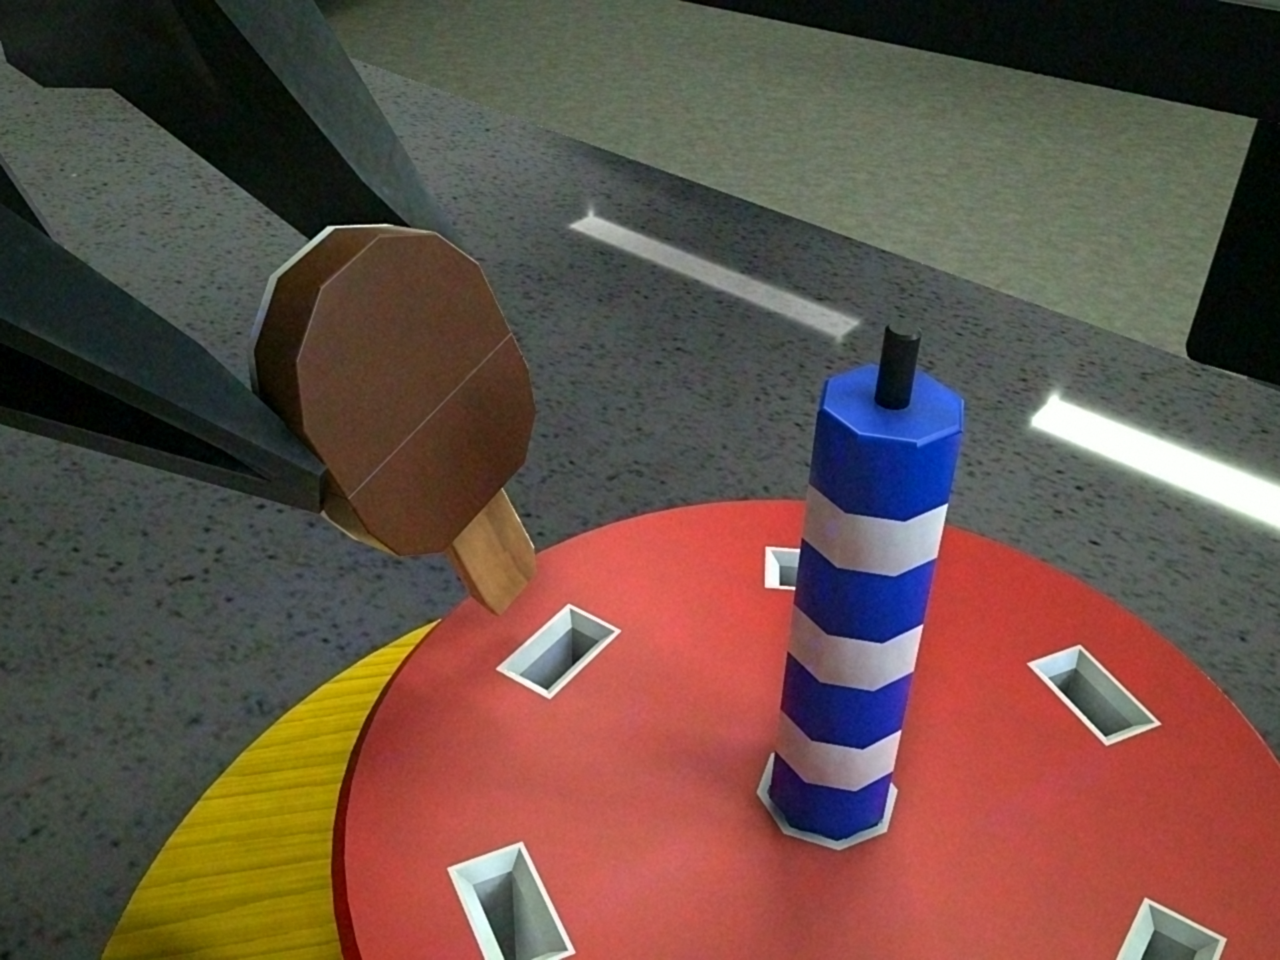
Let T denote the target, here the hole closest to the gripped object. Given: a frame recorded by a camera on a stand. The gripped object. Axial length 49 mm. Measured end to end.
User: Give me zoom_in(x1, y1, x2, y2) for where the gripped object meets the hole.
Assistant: zoom_in(300, 360, 780, 840)
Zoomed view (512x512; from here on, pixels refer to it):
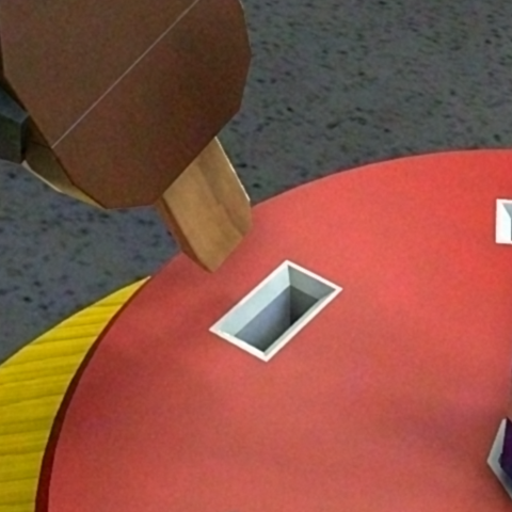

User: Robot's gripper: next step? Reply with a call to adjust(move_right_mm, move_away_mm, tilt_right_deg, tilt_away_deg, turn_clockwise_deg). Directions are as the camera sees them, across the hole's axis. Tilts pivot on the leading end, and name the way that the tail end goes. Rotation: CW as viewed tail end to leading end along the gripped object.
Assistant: adjust(5.0, -3.2, 20, 4, -3)

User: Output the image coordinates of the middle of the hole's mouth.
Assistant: (277, 308)

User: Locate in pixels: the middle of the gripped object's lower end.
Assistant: (229, 249)

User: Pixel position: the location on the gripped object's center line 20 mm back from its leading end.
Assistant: (156, 120)

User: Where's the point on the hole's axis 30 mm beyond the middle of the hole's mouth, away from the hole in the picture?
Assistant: (274, 89)

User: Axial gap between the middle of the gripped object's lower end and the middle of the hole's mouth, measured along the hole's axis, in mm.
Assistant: 6.2 mm

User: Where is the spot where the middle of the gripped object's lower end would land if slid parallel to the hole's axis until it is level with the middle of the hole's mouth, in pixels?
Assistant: (231, 290)

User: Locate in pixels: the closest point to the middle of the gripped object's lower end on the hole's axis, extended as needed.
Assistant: (276, 267)
